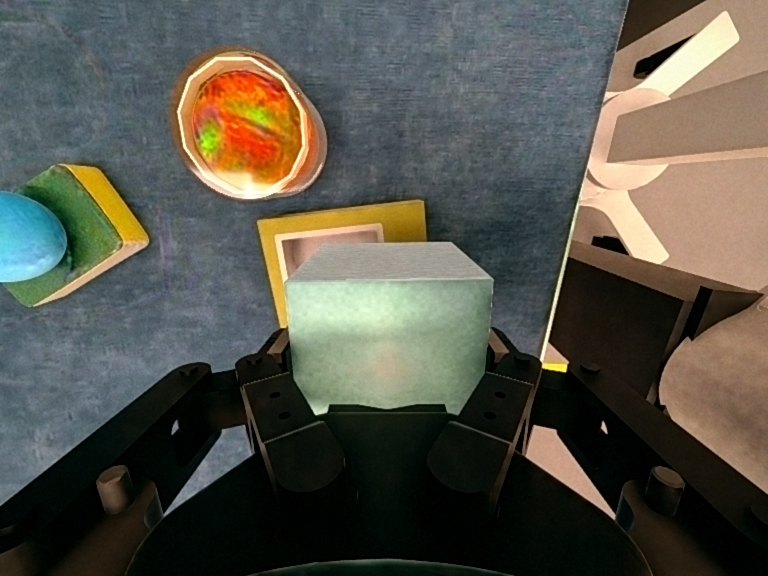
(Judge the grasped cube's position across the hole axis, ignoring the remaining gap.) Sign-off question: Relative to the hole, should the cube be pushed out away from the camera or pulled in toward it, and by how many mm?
Out away from the camera, 16.4 mm
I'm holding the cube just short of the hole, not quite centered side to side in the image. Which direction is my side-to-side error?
Rightward.
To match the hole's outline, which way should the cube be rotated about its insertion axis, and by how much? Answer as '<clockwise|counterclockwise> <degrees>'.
counterclockwise 5
